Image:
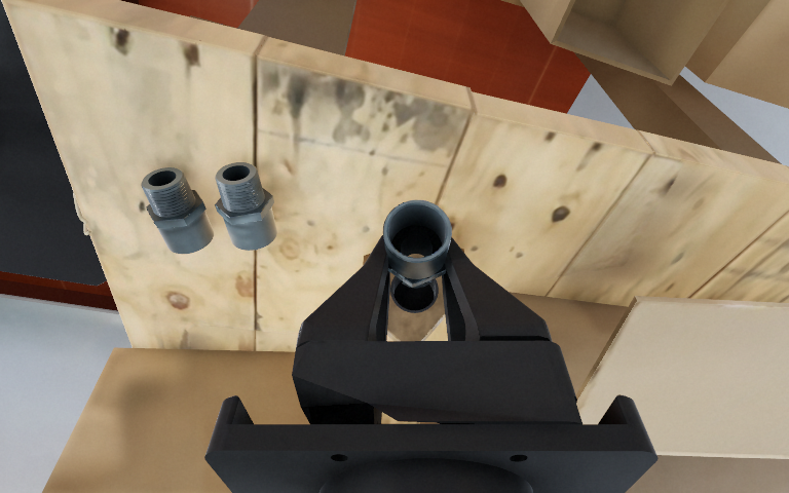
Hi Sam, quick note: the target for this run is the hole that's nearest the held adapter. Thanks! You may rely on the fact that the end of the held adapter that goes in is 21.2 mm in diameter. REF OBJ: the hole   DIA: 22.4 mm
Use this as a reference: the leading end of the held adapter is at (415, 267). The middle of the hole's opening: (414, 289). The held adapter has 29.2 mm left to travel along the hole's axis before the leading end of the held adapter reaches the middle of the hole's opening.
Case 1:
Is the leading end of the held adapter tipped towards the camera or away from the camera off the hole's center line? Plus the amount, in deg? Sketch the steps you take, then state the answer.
If it were straight, the held adapter would be seen about 18° from end-on
It's seen about 19° from end-on
Its tail end leans 19 - 18 = 1° away from the camera, so its leading end points towards the camera
=> 1° towards
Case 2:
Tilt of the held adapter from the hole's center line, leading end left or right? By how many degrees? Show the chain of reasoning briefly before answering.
Leading end at (415, 267)
30 mm back along its center line: (416, 242)
If it were straight, that would be at (417, 243)
The difference has a component of 0.9 px left
At about 2.53 px/mm, that's 0.9 / 2.53 = 0.4 mm
Its tail end leans asin(0.4 / 30) = 1° that way, so its leading end points right
=> 1° right
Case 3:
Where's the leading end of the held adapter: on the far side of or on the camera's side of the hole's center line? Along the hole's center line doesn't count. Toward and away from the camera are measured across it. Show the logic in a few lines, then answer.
Leading end at (415, 267), hole at (414, 289)
Gap along the axis ≈ 29.2 mm
Pushed straight in, it lands at (414, 284)
Its miss has a component of 5.0 px away from the camera
Scale that way ≈ 1.85 px/mm
Offset = 5.0 / 1.85 = 2.7 mm
=> far side
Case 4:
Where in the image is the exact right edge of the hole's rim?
(435, 291)
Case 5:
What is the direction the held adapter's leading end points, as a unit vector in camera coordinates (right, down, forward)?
[0.03, 0.37, 0.93]
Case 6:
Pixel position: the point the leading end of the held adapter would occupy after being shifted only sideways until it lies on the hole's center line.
(415, 272)
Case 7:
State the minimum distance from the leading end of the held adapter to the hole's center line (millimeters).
2.7
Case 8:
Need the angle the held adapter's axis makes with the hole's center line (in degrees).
1
